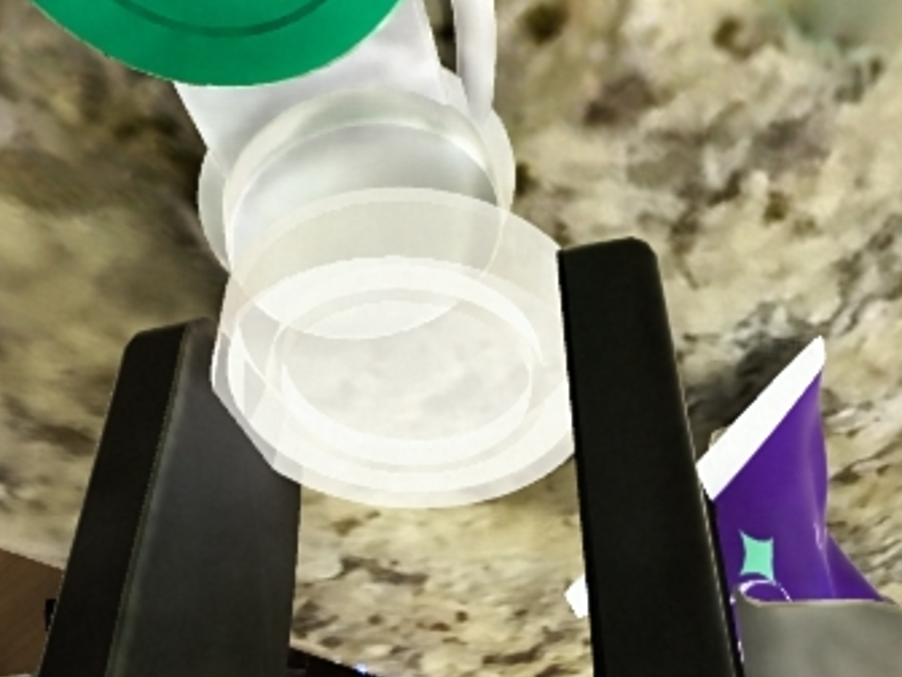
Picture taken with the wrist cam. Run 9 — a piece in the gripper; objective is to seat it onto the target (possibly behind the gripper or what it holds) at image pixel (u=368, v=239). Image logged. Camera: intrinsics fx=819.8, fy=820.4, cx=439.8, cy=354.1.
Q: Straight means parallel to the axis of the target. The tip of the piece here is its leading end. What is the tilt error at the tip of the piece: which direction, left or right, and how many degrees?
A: Right, 12°
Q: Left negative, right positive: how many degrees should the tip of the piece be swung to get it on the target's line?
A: -12°
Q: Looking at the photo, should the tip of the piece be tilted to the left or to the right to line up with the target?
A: To the left.
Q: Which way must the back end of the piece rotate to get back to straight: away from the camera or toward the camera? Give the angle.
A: Toward the camera, 3°
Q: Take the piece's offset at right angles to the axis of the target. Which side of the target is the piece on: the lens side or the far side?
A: the far side
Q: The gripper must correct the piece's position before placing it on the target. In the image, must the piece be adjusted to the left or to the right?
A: To the left
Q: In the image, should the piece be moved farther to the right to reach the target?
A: No
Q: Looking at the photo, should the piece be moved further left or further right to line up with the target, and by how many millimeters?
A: Further left, 1.7 mm
